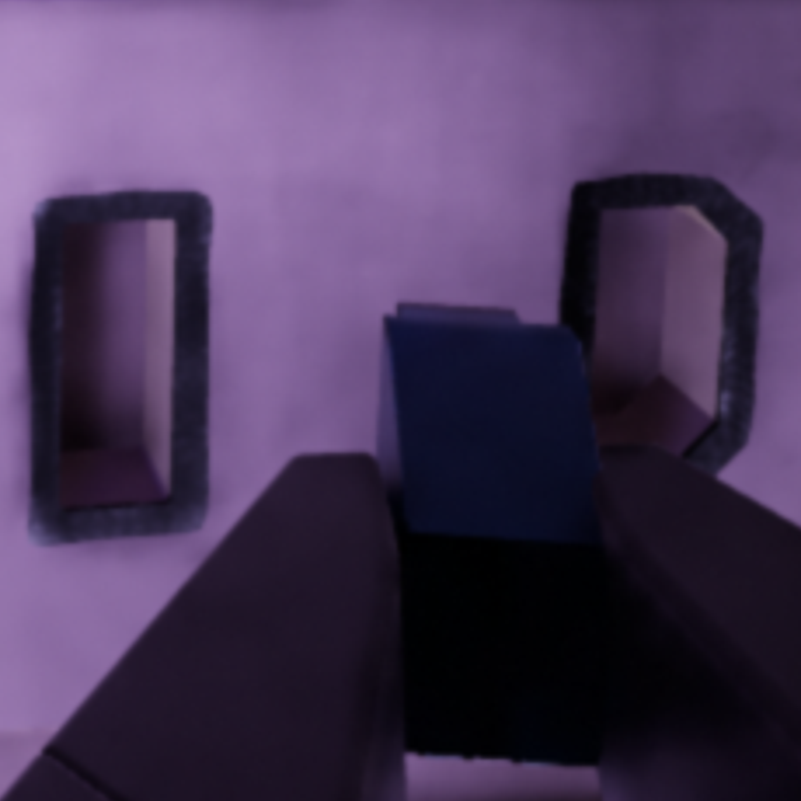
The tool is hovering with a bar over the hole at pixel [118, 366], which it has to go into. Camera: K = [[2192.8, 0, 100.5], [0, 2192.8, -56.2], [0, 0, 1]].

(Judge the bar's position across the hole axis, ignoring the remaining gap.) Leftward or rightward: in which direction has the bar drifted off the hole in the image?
Rightward
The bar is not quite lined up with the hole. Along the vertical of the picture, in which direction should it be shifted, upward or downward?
Downward
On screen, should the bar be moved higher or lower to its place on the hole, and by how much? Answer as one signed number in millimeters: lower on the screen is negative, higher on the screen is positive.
-1.8 mm
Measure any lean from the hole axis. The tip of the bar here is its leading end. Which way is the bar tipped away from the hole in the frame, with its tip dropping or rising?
dropping
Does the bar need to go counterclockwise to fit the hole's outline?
Yes
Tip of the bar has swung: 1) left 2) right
2
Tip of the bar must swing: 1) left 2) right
1
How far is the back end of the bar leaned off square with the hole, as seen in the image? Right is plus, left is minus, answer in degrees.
-13.8°
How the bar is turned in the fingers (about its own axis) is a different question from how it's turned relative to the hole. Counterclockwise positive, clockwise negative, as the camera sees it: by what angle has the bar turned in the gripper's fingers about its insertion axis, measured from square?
-5.8°
